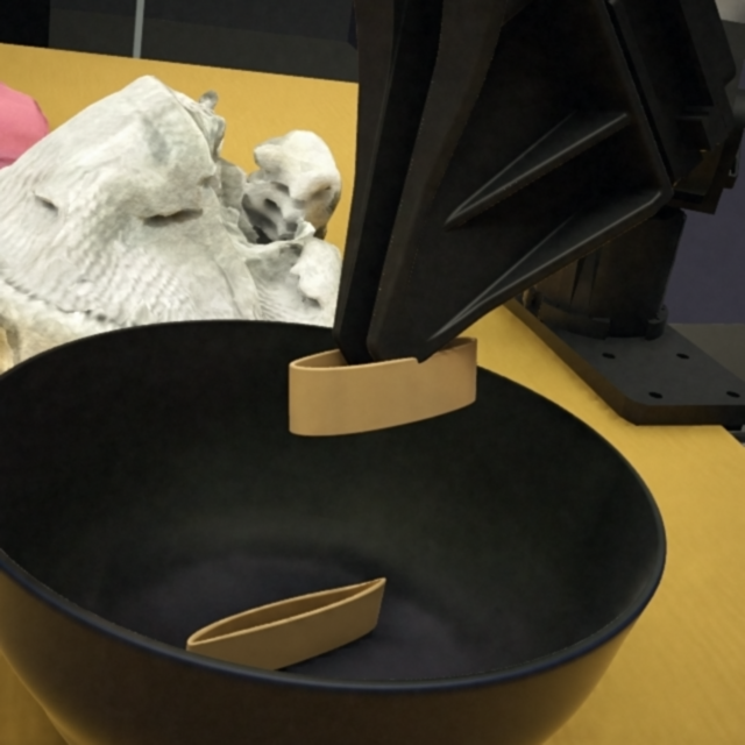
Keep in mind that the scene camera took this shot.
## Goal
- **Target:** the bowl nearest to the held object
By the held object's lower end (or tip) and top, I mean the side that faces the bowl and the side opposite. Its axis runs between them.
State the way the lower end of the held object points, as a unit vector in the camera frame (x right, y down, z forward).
[-0.01, 0.97, 0.25]
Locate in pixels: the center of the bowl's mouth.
(317, 456)
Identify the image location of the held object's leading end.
(384, 416)
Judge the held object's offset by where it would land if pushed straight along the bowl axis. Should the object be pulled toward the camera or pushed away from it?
pushed
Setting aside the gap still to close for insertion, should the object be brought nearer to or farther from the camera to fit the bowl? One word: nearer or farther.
farther
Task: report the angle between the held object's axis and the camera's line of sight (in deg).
74°
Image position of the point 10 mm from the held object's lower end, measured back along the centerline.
(384, 375)
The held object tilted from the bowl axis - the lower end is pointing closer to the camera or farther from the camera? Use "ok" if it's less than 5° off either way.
Closer
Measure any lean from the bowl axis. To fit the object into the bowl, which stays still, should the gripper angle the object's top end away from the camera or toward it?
Angle the top end 9 degrees toward the camera.
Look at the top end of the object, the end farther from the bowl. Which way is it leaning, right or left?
Left
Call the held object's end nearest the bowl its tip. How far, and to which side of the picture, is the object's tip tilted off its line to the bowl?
9° to the right
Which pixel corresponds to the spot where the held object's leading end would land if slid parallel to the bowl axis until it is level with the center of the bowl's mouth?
(374, 472)
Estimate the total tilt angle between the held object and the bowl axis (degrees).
13°
